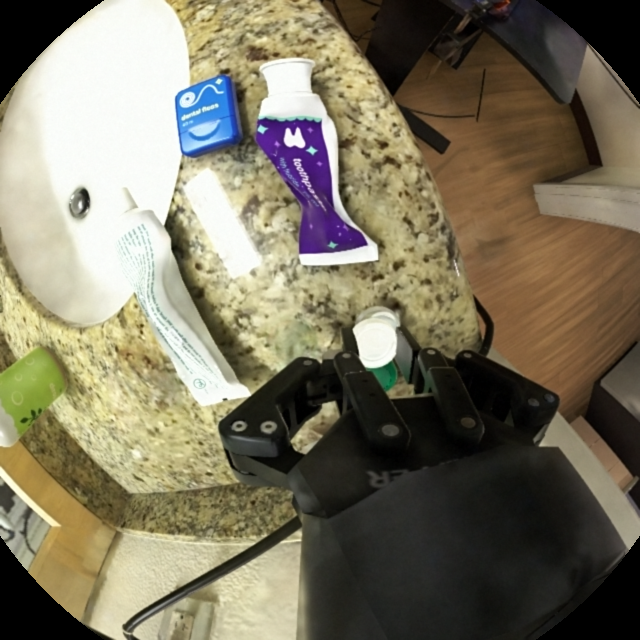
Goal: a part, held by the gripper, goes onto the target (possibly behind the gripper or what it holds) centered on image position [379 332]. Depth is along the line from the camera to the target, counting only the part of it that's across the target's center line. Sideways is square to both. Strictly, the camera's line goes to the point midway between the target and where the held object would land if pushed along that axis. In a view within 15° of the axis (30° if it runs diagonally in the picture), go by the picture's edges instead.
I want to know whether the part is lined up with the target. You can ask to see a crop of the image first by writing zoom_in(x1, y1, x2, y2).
zoom_in(340, 290, 440, 390)
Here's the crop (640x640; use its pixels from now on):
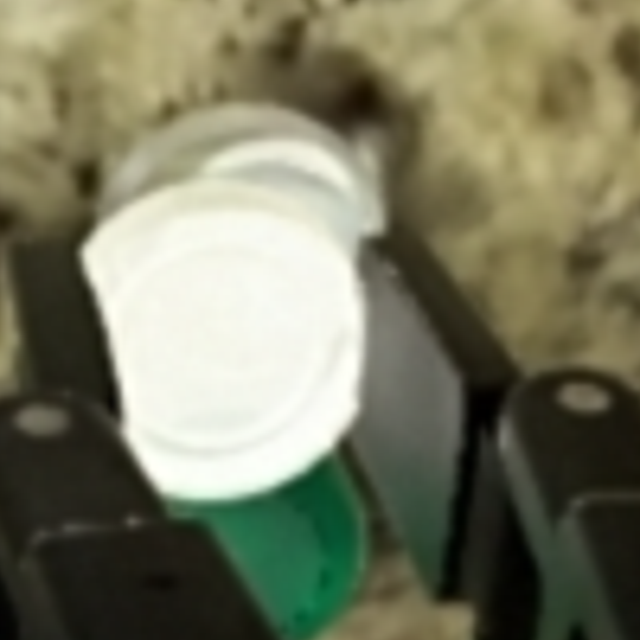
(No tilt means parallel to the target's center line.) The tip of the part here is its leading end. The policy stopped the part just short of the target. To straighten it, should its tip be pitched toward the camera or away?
Its tip should be pitched toward the camera.
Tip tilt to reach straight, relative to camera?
5° toward the camera.
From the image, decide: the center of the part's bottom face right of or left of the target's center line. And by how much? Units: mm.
Left, 6.8 mm
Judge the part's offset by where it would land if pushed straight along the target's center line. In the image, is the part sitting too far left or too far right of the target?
Left
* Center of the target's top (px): (253, 269)
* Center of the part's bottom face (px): (208, 329)
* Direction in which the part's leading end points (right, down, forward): [0.02, -0.31, 0.95]
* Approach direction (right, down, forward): [0.00, -0.38, 0.92]
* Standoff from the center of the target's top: 7.8 mm
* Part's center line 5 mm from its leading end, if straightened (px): (217, 352)
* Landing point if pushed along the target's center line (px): (195, 296)
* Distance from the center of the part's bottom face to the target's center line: 6.8 mm
